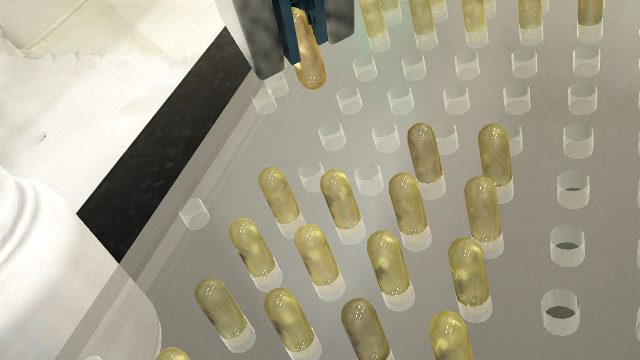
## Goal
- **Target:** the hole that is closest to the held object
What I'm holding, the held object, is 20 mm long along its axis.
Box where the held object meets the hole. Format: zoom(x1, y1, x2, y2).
zoom(230, 10, 450, 230)
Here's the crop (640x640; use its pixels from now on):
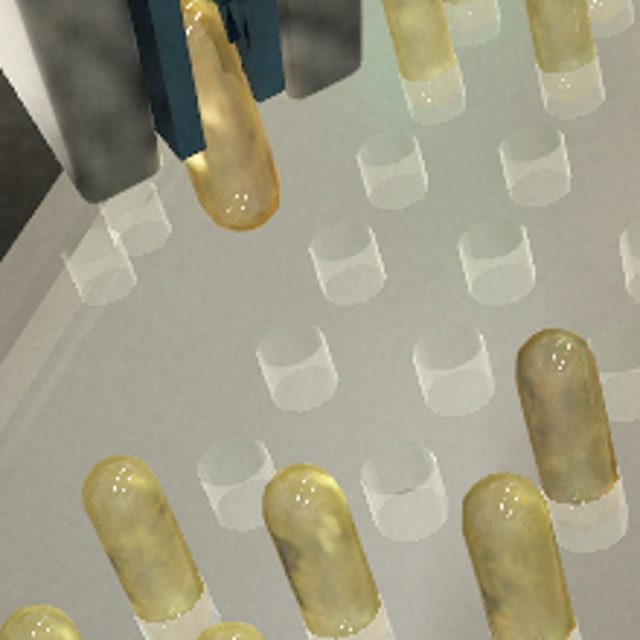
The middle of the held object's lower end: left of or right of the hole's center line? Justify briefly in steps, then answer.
Lower end at (251, 222), hole at (397, 468)
Gap along the axis ≈ 26.3 mm
Pushed straight in, it lands at (339, 475)
Its miss has a component of 57.9 px left
Scale that way ≈ 12.01 px/mm
Offset = 57.9 / 12.01 = 4.8 mm
Final answer: Left
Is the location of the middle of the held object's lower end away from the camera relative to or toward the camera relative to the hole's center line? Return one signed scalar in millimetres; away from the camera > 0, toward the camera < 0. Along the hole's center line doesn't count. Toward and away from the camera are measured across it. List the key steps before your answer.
Lower end at (251, 222), hole at (397, 468)
Gap along the axis ≈ 26.3 mm
Pushed straight in, it lands at (339, 475)
Its miss has a component of 12.3 px away from the camera
Scale that way ≈ 7.92 px/mm
Offset = 12.3 / 7.92 = 1.6 mm
Final answer: +1.6
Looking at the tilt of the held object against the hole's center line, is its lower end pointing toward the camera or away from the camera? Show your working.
If it were straight, the held object would be seen about 57° from end-on
It's seen about 52° from end-on
Its top leans 57 - 52 = 5° toward the camera, so its lower end points away from the camera
Final answer: Away
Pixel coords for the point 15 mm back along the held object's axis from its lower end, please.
(192, 56)
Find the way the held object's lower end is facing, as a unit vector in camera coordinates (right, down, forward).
[0.26, 0.64, 0.72]
